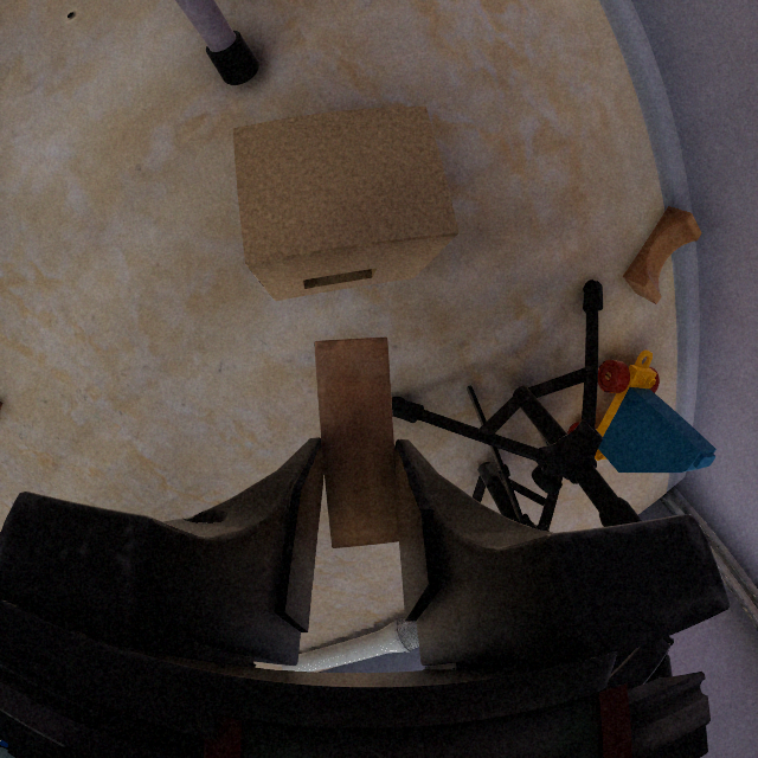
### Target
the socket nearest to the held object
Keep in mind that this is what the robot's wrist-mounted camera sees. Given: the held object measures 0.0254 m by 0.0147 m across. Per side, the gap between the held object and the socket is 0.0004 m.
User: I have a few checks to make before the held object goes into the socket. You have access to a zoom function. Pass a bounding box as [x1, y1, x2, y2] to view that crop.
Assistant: [190, 200, 560, 570]
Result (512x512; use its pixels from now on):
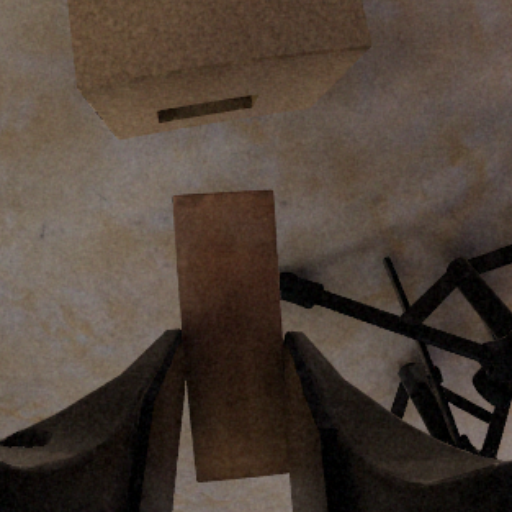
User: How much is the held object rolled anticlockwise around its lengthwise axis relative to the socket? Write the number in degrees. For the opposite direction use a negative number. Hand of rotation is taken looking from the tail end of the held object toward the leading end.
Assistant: 0
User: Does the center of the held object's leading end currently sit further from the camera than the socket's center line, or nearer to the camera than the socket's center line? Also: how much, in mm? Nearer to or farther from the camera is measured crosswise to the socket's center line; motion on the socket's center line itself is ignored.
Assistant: further, 1.6 mm
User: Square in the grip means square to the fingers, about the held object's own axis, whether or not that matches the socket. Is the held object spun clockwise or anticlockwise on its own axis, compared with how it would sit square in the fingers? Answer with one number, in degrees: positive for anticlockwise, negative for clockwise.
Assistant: -6
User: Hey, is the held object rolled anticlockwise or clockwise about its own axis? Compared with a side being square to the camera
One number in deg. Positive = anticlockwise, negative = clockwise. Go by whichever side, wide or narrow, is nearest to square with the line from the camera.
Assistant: -3
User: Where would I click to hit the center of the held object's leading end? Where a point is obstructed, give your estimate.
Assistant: [221, 193]
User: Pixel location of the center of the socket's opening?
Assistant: [206, 108]
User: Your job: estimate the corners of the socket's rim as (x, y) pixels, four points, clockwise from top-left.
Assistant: [155, 111], [259, 94], [252, 107], [159, 123]
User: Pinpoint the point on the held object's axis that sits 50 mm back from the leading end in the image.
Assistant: [234, 381]
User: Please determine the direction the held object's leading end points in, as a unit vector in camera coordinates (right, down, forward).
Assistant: [-0.06, -1.00, -0.04]
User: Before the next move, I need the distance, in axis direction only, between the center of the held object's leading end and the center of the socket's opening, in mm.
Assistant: 22.5 mm
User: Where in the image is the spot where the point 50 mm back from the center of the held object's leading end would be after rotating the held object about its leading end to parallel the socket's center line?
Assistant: [256, 378]
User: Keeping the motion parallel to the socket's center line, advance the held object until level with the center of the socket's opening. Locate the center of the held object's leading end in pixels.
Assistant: [207, 110]
